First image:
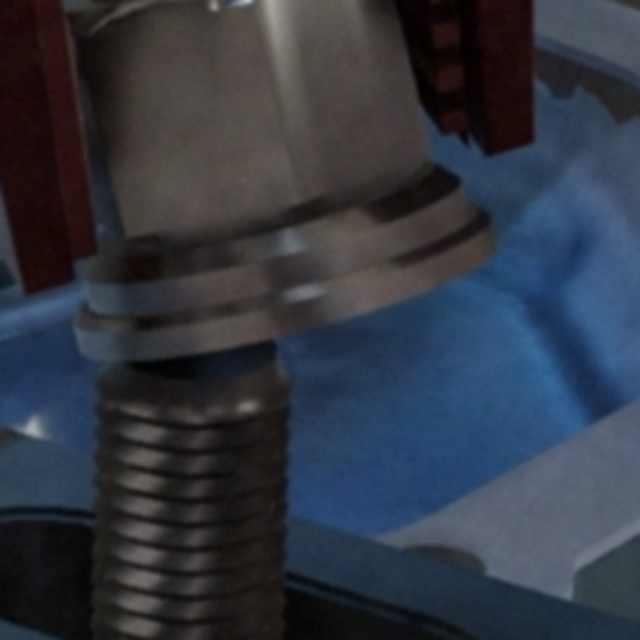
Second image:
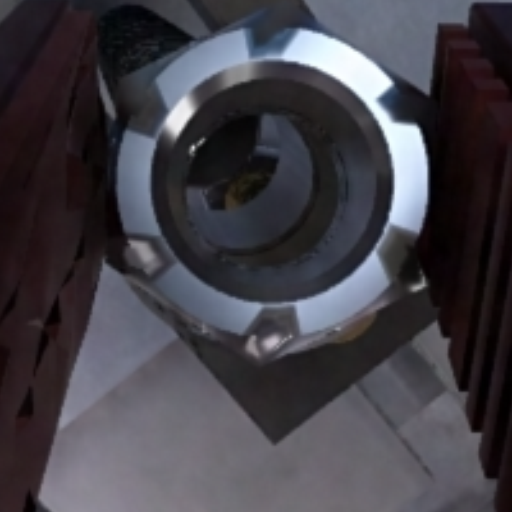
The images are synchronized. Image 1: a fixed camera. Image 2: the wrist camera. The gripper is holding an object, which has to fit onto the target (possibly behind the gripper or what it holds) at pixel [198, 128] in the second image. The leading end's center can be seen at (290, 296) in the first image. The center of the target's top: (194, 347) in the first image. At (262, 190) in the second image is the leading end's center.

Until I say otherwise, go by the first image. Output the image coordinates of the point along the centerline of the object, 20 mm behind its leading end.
(223, 37)
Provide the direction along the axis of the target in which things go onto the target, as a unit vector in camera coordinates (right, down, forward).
[-0.06, 0.92, 0.38]
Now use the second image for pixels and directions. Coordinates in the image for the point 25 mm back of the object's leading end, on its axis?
(272, 181)
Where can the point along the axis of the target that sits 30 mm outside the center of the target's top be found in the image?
(262, 209)
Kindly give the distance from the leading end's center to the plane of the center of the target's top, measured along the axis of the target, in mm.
5.6 mm
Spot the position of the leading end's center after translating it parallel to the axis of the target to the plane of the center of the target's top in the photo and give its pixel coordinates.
(251, 176)
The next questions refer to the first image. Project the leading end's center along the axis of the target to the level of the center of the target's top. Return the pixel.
(288, 366)
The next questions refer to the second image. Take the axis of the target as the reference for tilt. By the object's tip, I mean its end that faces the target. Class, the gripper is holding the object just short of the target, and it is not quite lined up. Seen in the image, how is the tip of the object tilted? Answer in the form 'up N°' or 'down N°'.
down 17°
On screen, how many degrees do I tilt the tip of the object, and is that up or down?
17°, up
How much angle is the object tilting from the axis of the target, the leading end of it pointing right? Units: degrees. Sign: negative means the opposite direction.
11
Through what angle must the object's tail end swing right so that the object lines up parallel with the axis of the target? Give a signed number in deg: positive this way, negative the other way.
11
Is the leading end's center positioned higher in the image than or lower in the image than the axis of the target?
Lower
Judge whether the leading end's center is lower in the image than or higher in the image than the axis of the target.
Lower
